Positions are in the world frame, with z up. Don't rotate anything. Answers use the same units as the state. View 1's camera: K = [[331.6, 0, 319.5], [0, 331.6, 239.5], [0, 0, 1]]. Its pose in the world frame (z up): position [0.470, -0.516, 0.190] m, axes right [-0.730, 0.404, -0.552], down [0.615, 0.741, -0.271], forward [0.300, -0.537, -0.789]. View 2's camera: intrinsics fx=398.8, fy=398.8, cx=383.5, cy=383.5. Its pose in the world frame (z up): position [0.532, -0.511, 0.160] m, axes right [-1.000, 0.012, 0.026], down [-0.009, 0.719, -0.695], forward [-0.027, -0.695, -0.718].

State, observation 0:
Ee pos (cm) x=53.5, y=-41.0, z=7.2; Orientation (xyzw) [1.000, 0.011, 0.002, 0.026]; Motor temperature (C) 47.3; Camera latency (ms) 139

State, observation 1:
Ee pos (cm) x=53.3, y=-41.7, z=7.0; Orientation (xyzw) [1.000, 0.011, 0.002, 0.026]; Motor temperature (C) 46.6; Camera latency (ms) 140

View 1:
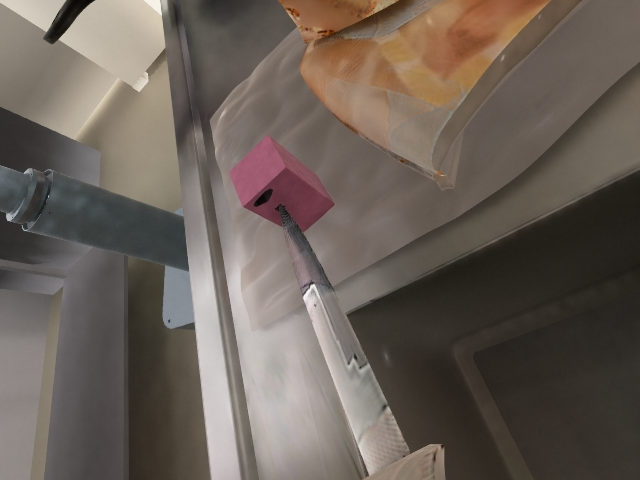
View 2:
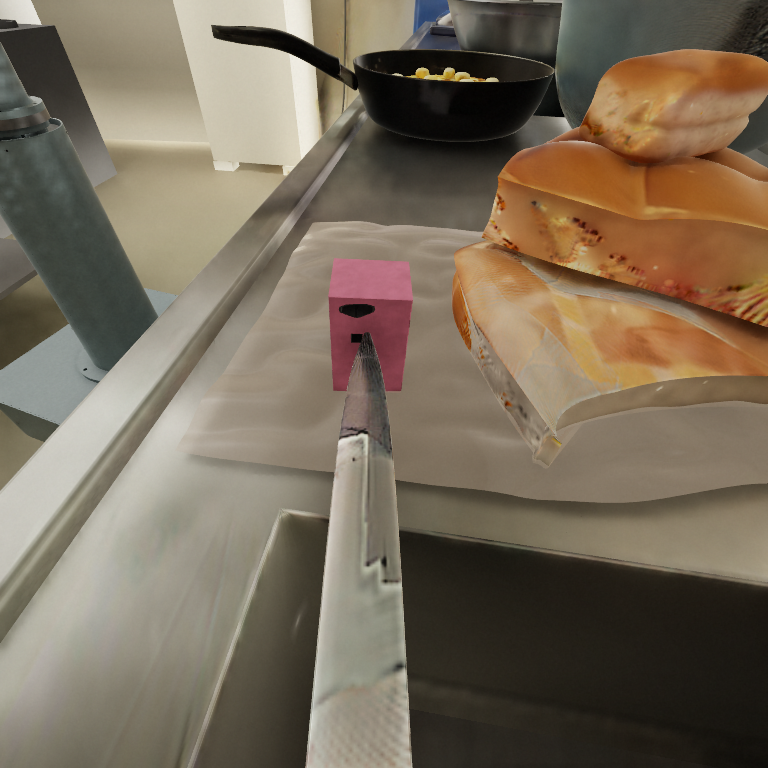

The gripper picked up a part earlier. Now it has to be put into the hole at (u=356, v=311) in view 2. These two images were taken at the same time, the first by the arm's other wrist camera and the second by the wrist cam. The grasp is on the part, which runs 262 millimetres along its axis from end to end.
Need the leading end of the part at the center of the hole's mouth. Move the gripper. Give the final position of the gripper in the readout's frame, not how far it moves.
x=53.8, y=-42.4, z=7.7
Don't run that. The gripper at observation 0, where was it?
x=53.5, y=-41.0, z=7.2
